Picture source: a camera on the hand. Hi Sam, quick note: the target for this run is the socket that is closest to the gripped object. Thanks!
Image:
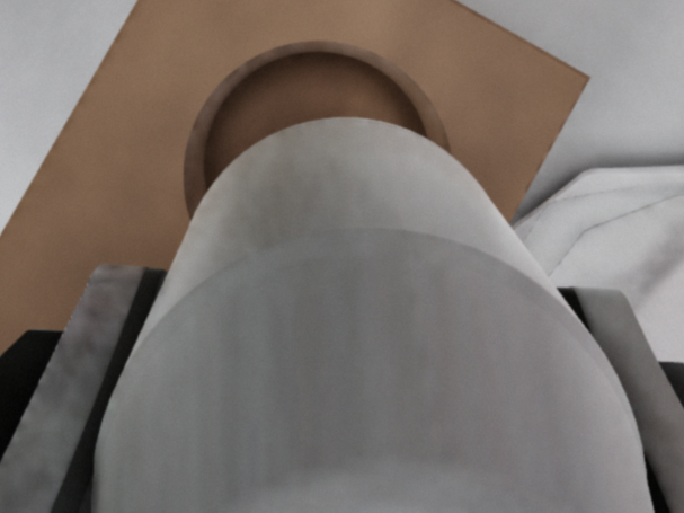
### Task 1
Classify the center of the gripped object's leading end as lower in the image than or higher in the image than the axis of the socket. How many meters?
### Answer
Lower, 0.0117 m

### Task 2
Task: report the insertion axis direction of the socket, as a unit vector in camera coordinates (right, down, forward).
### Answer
[-0.01, 0.04, 1.00]

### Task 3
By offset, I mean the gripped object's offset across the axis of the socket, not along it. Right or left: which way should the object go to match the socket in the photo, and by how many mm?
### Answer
Left, 3.5 mm

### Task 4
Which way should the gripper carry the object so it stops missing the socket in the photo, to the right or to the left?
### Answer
It should carry it to the left.

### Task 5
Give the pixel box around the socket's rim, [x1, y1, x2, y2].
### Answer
[183, 40, 453, 312]

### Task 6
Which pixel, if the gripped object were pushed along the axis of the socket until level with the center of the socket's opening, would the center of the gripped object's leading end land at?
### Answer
(338, 243)

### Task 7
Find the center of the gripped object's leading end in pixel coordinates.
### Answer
(345, 279)

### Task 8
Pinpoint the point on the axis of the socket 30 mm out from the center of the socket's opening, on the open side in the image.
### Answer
(319, 195)

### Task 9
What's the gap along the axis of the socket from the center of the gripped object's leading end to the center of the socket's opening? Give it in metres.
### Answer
Unclear from nearly end-on: about 0.0170 to 0.0310 m. A side view would help.

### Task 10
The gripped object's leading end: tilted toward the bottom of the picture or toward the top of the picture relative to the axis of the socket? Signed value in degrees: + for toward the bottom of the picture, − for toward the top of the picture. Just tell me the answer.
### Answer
-5

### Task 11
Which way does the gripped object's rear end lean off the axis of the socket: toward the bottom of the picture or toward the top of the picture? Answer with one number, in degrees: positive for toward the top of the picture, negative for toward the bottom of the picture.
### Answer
-5

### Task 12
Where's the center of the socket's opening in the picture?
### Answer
(318, 175)
